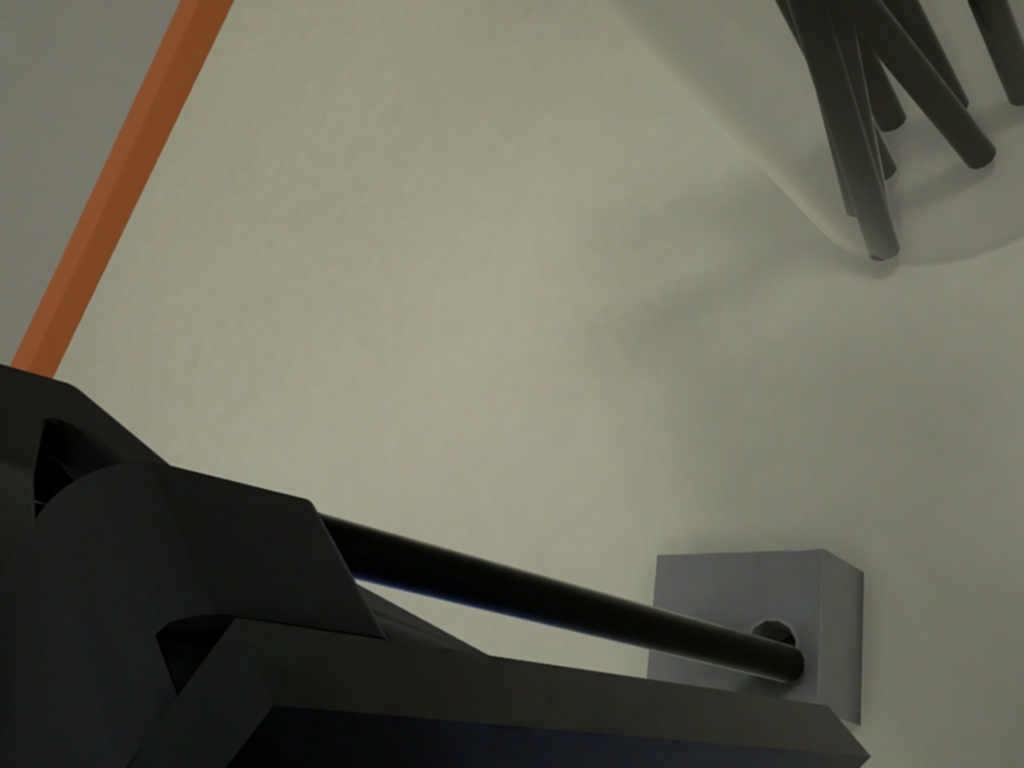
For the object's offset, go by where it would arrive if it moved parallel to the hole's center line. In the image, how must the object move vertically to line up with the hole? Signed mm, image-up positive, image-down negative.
+2.1 mm
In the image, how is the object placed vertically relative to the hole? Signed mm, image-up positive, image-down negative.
-2.1 mm
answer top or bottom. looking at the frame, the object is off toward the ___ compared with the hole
bottom
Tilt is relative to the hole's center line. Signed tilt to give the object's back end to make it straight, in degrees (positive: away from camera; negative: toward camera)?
-4°
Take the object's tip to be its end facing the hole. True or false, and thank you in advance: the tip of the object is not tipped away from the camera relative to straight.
True
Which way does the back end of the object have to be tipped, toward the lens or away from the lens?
Toward the lens
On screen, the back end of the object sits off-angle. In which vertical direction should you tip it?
Up
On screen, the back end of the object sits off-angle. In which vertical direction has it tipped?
Down
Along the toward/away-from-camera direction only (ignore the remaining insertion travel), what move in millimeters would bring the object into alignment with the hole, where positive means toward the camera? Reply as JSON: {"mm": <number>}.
{"mm": -7.3}
